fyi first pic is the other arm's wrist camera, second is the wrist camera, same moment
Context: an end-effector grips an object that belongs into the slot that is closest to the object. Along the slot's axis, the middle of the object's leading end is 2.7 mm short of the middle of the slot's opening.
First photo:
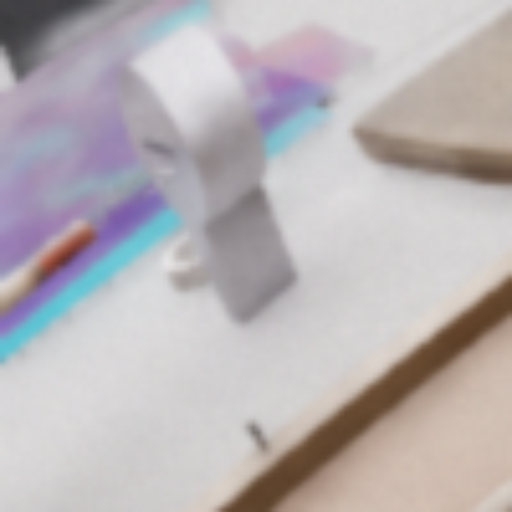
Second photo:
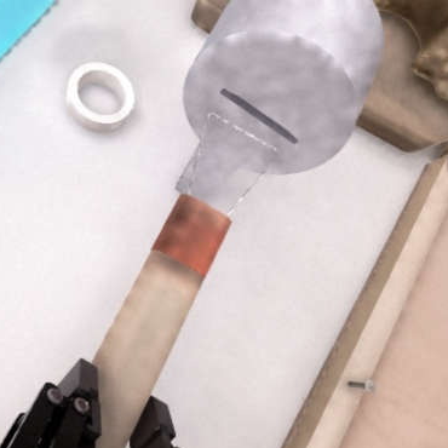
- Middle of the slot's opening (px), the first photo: (159, 148)
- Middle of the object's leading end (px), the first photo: (162, 171)
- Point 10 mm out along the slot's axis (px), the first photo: (144, 160)
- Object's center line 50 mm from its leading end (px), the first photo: (86, 232)
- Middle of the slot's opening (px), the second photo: (260, 116)
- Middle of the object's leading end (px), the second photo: (245, 131)
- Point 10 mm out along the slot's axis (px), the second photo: (252, 131)
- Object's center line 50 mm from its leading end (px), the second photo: (205, 210)
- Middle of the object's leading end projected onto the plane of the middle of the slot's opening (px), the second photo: (247, 127)
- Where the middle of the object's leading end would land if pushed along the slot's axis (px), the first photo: (167, 168)
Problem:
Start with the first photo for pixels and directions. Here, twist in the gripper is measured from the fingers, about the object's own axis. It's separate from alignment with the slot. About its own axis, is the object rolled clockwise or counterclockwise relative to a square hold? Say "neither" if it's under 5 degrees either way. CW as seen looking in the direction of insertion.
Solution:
Counterclockwise
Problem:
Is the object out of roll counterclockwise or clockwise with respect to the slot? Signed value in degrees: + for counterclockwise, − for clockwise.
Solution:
6.0
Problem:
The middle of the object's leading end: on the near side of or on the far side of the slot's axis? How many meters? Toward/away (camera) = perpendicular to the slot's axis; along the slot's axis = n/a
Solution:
Far side, 0.004 m
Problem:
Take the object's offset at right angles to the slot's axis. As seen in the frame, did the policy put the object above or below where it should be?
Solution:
Below
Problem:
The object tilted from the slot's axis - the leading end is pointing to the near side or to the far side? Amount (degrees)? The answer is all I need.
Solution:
Near side, 0.2 degrees
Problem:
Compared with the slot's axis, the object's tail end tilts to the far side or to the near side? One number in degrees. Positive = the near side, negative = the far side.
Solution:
-0.2
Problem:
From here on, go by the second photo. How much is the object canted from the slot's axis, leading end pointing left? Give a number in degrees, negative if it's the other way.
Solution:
-0.2
